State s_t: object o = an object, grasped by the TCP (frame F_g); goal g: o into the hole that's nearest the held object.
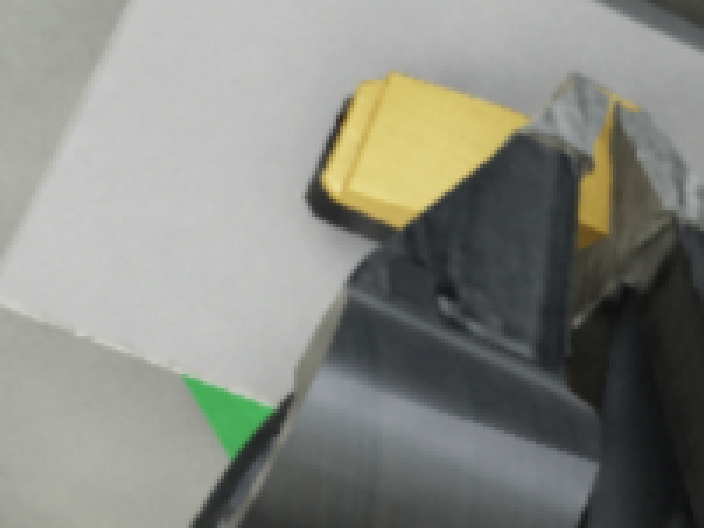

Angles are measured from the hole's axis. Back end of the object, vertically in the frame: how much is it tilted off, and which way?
10.5°, up

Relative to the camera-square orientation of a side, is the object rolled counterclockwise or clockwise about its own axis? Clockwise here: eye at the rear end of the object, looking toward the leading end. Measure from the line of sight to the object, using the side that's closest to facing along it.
counterclockwise

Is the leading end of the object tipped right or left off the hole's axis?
left

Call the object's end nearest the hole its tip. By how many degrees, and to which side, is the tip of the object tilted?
6.4° to the left

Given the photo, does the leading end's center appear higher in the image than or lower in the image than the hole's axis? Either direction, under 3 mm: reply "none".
none

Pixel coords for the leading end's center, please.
(454, 184)

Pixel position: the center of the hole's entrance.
(439, 195)

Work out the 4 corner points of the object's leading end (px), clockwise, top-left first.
(361, 76), (579, 177), (547, 293), (314, 193)

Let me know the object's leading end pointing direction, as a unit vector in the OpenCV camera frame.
[-0.39, 0.35, 0.85]

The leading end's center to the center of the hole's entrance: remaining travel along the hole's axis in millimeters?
8.1 mm

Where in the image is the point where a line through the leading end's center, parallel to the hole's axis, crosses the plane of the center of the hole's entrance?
(439, 194)

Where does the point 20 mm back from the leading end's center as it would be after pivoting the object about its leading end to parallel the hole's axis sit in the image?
(498, 156)
